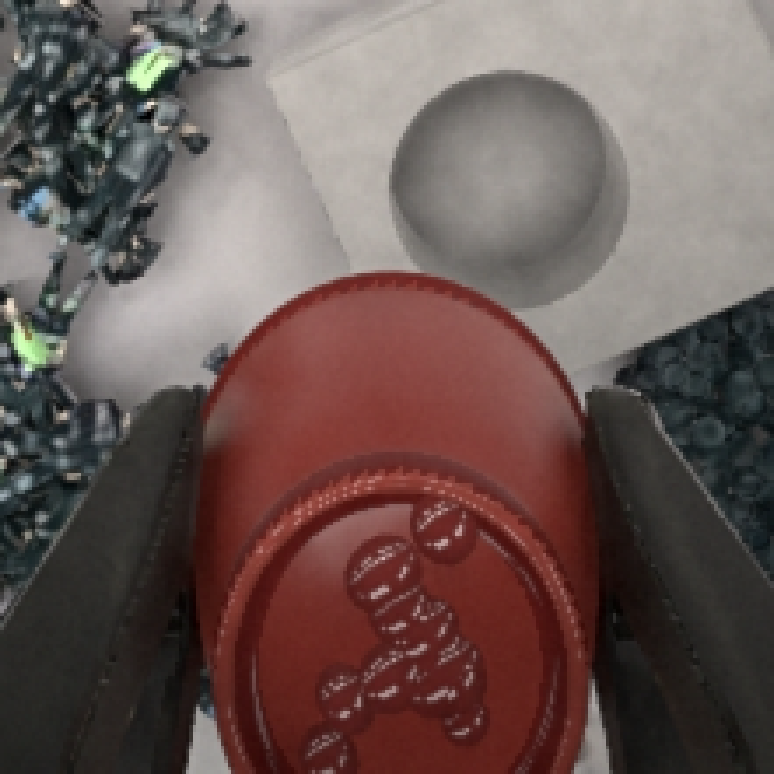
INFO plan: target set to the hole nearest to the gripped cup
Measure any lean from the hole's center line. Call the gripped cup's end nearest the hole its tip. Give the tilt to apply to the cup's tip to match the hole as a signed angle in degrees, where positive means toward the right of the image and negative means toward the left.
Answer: +2°
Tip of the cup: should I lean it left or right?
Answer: Right.
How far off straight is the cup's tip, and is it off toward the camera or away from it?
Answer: 10°, away from the camera
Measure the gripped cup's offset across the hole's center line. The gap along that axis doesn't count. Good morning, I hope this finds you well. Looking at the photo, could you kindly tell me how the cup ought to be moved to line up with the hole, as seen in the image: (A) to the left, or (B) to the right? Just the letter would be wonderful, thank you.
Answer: B
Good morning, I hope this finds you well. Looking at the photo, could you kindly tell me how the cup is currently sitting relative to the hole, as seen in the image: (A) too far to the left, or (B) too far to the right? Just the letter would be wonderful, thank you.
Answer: A
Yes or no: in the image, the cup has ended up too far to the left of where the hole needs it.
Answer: Yes
